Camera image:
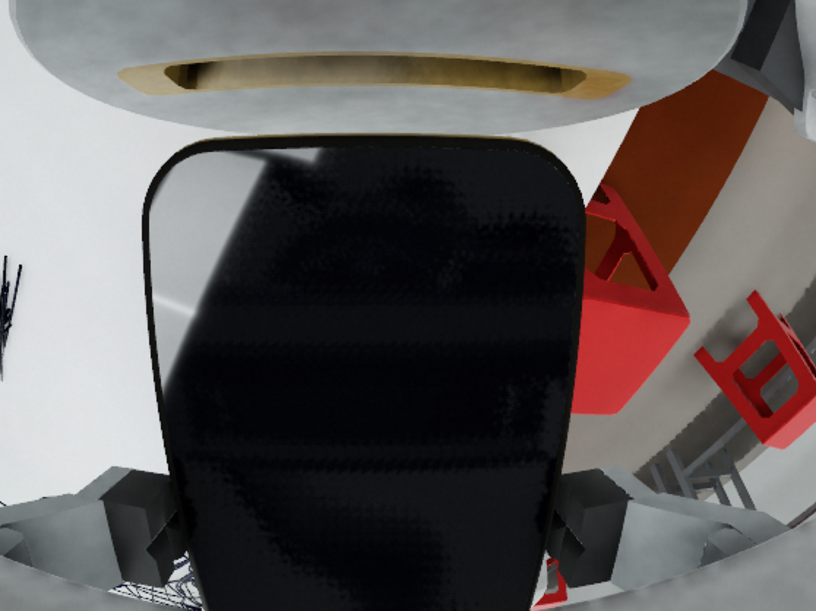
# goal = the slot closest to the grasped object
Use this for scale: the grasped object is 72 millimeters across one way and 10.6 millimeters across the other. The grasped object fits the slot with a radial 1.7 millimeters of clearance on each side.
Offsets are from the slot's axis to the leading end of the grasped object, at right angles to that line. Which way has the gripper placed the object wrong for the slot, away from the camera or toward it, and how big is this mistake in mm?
Toward the camera, 5.9 mm.

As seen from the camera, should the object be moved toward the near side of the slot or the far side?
far

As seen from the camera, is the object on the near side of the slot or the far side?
near

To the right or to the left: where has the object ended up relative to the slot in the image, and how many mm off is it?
To the left, 2.4 mm

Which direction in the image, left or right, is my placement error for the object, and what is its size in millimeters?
Left, 2.4 mm

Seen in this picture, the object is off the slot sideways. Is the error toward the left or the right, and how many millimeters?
Toward the left, 2.4 mm

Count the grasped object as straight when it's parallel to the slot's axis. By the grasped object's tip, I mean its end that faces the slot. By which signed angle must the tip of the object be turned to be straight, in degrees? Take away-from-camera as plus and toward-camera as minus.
+4°

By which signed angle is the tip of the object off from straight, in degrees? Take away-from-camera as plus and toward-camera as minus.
-4°
